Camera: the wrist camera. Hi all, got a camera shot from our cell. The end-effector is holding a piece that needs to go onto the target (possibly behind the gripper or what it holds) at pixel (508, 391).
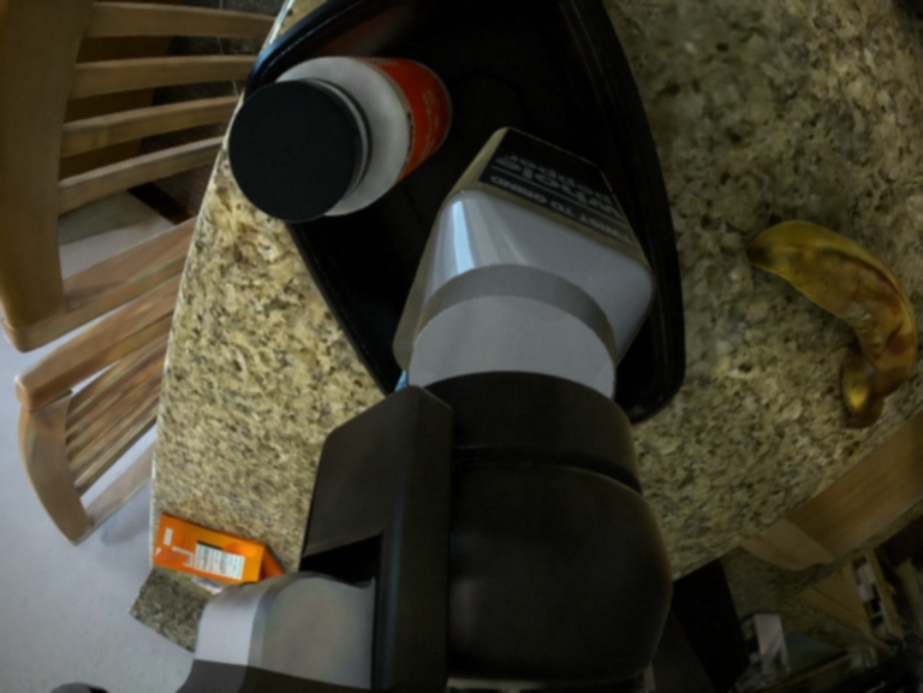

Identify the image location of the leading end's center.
(505, 450)

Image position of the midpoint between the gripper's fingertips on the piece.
(495, 476)

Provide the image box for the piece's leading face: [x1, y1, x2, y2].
[379, 367, 632, 502]

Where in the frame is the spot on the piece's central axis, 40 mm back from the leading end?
(500, 670)

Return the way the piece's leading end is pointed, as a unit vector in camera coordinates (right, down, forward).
[0.06, -0.72, 0.69]

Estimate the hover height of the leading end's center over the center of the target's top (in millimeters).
10 mm

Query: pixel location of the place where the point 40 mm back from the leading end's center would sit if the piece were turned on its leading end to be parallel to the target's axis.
(475, 657)

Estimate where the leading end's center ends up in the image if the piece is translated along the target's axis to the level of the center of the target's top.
(510, 414)

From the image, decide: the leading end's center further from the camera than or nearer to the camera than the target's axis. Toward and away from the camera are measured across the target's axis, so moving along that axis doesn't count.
Further

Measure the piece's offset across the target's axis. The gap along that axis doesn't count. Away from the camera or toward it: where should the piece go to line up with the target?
Toward it

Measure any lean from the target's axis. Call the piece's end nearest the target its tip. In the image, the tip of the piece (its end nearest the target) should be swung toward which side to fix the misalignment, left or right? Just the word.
right

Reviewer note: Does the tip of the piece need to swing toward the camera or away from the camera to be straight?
The tip needs to swing 13° away from the camera.

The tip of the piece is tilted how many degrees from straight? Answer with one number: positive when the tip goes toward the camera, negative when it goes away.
+13°
